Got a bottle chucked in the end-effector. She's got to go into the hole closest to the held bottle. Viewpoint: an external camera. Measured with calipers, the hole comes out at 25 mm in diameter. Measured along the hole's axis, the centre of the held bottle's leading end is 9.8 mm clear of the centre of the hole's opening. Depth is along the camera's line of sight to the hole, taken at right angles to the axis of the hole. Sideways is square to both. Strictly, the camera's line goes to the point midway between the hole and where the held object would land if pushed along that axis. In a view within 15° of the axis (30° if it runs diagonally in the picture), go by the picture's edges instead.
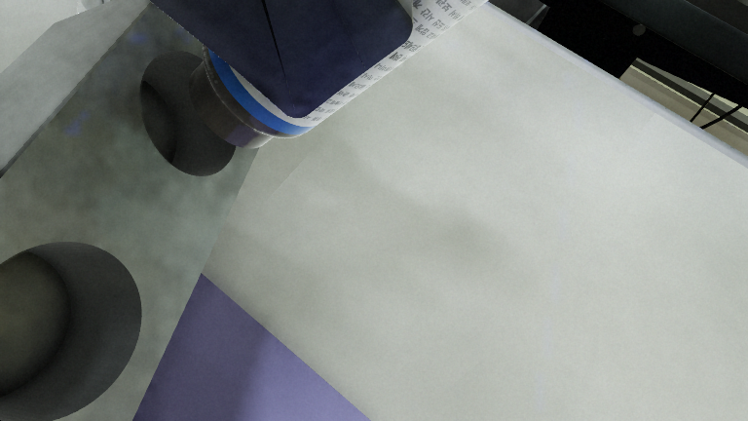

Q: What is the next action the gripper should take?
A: Tilt the bottle's back end 22° toward the bottom of the picture and 2° to the far side, pivoting on its leading end. Then push it straight in.
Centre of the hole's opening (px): (195, 114)
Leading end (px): (232, 106)
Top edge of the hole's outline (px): (175, 50)
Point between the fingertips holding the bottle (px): (365, 7)
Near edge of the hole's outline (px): (144, 125)
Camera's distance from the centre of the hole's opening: 9.7 cm
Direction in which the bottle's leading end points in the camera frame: [-0.76, 0.40, 0.52]
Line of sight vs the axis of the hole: 46°
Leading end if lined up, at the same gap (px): (232, 106)
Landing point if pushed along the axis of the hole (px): (195, 114)
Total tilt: 22°
